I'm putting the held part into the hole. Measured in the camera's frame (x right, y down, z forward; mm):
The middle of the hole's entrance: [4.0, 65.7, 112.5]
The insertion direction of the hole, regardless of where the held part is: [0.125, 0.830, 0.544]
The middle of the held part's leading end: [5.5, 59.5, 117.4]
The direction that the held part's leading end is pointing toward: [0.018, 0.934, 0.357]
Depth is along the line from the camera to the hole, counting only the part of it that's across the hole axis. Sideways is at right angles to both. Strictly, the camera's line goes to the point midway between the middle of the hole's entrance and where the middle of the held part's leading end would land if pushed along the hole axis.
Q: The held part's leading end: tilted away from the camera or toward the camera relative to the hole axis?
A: toward

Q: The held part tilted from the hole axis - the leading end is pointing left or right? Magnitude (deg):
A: left, 7.9°

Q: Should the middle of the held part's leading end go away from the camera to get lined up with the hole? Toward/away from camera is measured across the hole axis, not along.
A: no

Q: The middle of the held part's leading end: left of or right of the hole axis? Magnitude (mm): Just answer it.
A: right, 3.0 mm
